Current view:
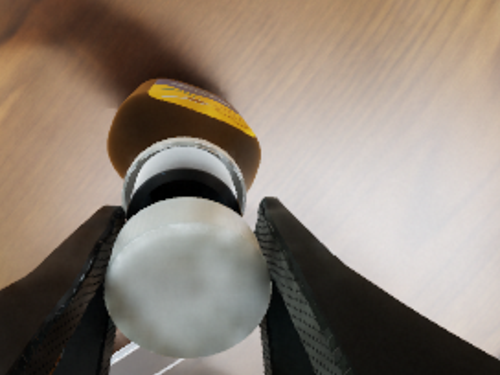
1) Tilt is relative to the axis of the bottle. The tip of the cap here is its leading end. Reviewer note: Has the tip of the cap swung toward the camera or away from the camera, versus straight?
The tip has swung 4° away from the camera.
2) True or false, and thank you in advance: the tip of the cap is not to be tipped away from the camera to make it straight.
True
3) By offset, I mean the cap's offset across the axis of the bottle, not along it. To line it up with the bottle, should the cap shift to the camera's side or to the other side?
the camera's side
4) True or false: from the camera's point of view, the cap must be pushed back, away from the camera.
False
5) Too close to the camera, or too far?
Too far.
